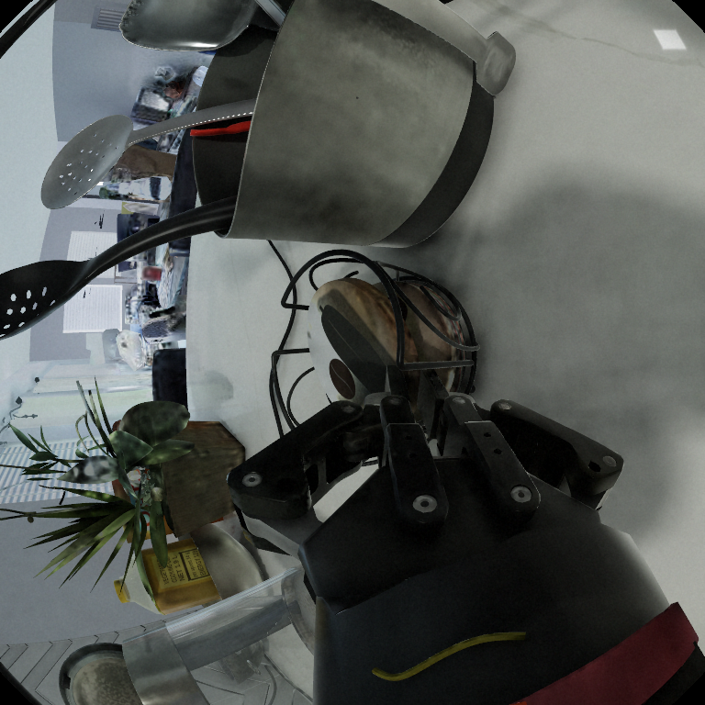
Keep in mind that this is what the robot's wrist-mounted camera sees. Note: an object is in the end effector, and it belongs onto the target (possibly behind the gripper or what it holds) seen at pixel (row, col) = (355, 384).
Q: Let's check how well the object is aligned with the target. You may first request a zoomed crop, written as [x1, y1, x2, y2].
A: [200, 250, 470, 520]
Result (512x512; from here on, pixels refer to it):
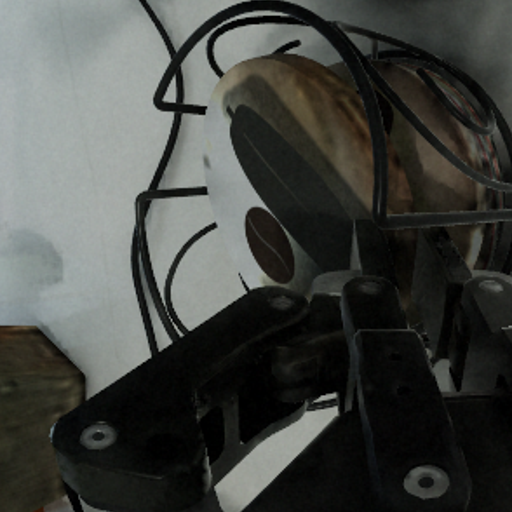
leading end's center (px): x=305, y=202
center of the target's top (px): x=349, y=200
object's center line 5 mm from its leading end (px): x=293, y=207
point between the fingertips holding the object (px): x=393, y=253
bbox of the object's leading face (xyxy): [222, 52, 421, 339]
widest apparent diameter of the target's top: 282 px
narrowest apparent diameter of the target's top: 215 px
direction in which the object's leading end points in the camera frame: [0.78, -0.31, 0.54]
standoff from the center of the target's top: 20.8 mm
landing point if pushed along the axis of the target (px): x=347, y=199

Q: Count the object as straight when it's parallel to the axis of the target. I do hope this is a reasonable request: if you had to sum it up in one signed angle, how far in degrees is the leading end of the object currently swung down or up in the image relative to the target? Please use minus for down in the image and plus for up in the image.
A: +15°

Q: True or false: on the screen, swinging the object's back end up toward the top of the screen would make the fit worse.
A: False

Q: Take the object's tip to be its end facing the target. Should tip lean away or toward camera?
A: away
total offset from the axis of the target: 0.9 mm
